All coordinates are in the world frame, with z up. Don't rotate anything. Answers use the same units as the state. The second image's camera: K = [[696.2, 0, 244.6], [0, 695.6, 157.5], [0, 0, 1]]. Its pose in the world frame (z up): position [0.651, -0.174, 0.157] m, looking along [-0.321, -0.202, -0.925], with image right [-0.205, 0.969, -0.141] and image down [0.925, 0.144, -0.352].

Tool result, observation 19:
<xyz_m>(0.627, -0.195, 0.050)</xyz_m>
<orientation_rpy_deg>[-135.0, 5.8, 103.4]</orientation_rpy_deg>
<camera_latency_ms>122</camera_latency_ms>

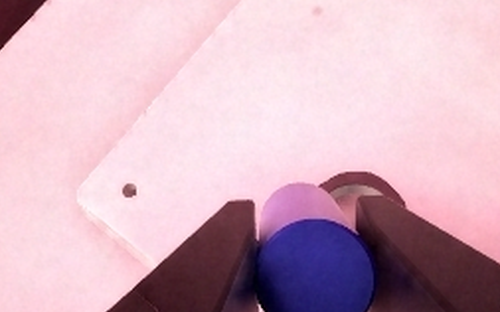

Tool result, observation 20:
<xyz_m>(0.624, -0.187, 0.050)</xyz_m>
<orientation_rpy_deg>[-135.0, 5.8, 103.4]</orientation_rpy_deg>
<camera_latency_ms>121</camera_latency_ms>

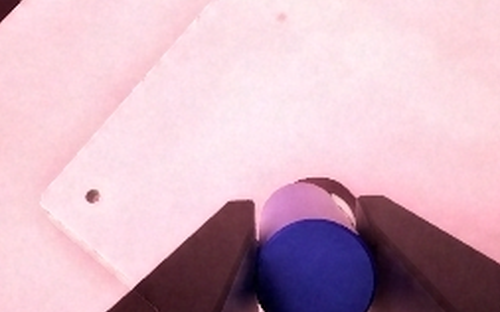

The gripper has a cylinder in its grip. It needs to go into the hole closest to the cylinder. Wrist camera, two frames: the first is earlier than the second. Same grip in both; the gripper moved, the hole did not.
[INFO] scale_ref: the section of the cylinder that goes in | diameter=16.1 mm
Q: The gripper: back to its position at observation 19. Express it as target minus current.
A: (0.003, -0.008, 0.000)

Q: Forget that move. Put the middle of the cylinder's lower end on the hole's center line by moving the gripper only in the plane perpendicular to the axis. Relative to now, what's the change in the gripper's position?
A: (-0.001, 0.002, 0.000)

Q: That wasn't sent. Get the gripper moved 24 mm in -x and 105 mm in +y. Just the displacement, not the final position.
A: (-0.024, 0.105, 0.000)
